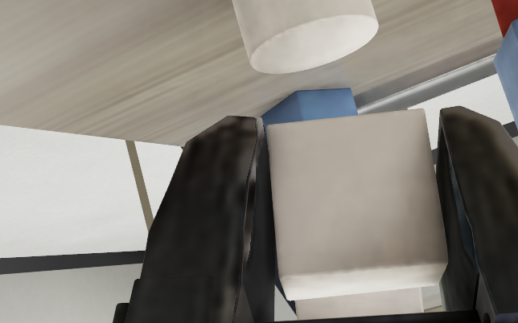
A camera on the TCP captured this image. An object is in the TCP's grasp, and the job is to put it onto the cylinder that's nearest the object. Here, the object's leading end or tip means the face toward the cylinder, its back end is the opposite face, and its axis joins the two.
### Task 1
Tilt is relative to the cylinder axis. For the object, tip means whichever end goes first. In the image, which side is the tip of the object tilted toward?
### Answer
Right
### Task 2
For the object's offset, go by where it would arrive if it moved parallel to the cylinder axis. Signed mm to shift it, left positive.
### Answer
-1.8 mm
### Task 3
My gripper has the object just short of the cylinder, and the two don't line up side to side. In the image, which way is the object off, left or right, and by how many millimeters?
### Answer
Left, 1.8 mm
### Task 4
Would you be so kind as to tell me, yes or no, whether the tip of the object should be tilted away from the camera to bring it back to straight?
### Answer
No
